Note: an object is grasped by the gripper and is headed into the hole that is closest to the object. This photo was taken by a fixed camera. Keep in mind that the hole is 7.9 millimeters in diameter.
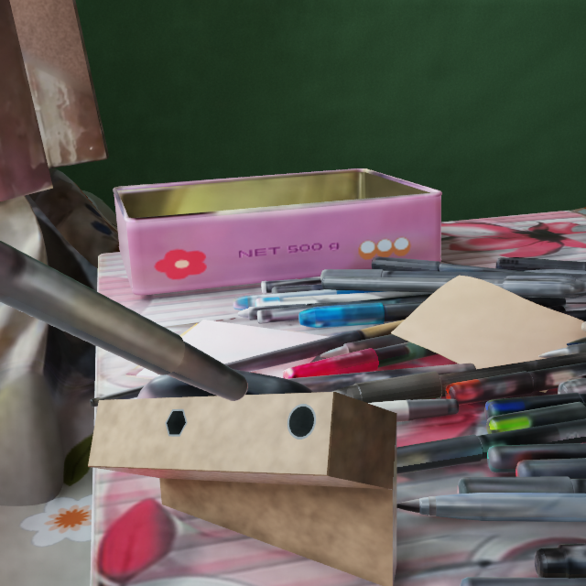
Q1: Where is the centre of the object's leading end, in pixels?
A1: (238, 389)
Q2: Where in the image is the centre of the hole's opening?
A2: (301, 421)
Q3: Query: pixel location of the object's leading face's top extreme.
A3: (243, 375)
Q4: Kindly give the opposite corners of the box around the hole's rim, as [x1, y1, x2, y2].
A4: [289, 406, 314, 436]
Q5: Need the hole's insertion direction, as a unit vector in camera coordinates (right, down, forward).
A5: [0.60, 0.29, 0.75]
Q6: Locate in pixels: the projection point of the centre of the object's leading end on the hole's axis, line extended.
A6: (235, 402)
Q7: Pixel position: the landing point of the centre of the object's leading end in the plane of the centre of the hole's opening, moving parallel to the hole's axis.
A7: (304, 409)
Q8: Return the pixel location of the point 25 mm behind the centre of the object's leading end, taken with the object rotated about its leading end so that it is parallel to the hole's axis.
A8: (162, 365)
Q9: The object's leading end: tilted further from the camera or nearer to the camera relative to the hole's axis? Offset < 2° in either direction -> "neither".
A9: Further
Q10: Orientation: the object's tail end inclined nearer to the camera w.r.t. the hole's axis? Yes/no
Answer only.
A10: Yes
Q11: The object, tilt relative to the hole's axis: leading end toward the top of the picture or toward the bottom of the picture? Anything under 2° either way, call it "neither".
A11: Down
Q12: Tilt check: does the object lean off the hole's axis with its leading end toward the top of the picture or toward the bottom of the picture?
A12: Down
